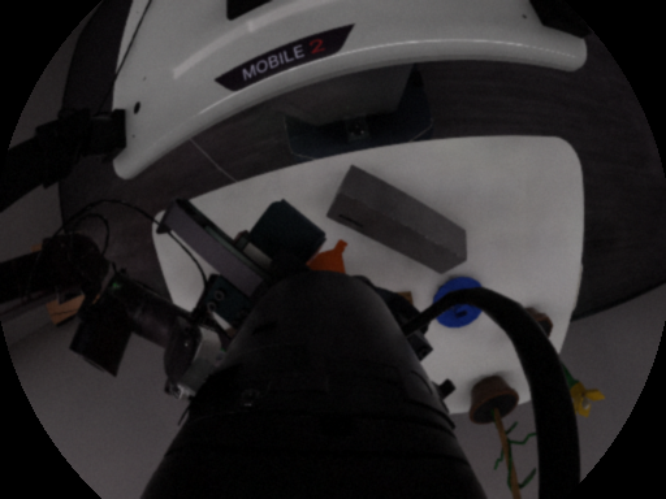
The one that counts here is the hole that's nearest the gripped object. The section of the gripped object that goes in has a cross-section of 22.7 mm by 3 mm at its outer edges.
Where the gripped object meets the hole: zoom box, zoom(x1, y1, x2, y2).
zoom(280, 190, 420, 330)
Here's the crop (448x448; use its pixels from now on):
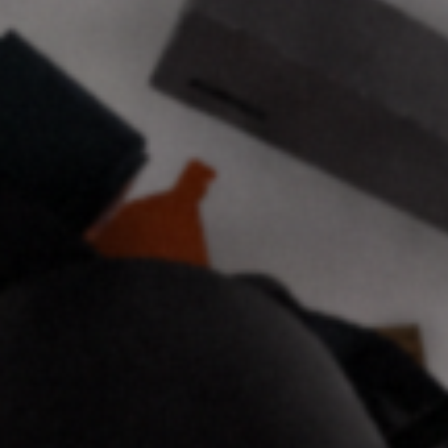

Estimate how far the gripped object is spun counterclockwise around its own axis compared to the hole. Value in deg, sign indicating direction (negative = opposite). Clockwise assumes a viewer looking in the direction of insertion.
5

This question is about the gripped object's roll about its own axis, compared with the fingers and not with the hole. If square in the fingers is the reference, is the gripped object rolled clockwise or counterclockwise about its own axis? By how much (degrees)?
12 deg counterclockwise

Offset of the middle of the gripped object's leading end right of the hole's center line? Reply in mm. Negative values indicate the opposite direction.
0

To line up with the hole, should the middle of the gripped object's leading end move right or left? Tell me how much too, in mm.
0 mm

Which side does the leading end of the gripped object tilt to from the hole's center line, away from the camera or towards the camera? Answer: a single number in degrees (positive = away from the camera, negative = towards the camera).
3

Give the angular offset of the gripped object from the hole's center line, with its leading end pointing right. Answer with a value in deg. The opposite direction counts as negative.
10

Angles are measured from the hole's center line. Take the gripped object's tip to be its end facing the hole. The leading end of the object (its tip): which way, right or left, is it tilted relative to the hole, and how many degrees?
Right, 10°
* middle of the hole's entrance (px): (227, 99)
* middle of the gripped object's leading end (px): (203, 166)
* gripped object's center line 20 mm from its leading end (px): (169, 222)
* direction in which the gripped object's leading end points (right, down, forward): [0.45, -0.71, 0.54]
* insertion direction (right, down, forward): [0.30, -0.81, 0.51]
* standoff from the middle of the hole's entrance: 23 mm
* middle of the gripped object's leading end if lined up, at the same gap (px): (205, 163)
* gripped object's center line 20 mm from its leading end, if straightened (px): (181, 229)
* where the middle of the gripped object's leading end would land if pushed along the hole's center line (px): (226, 102)
